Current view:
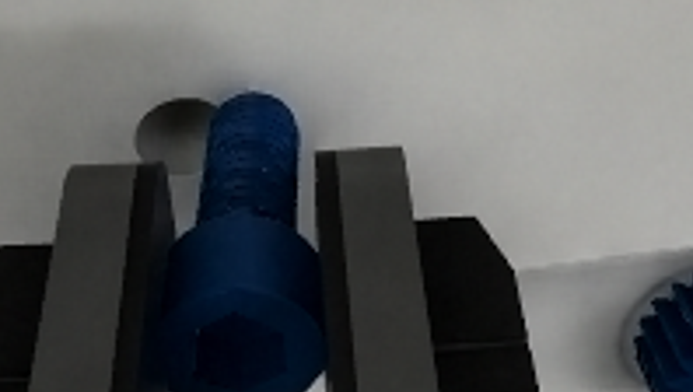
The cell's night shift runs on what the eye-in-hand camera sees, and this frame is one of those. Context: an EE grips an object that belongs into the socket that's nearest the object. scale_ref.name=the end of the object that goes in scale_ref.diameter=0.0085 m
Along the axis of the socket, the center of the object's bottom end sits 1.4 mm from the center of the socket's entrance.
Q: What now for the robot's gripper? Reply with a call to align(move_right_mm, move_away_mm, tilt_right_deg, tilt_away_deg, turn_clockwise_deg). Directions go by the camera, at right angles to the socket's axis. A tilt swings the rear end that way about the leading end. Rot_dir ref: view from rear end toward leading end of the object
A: align(-6.5, 1.3, 7, 2, 0)

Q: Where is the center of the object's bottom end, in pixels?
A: (254, 129)

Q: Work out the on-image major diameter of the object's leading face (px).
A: 90

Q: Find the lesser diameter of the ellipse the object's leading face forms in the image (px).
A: 73

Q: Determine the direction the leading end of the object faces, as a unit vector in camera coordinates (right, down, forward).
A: [-0.05, -0.45, 0.89]

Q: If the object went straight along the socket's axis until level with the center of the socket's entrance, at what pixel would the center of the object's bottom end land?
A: (253, 120)

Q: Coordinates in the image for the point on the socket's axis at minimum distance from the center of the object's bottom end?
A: (185, 149)

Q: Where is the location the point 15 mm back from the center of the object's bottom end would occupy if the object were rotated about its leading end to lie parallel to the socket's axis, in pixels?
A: (269, 242)
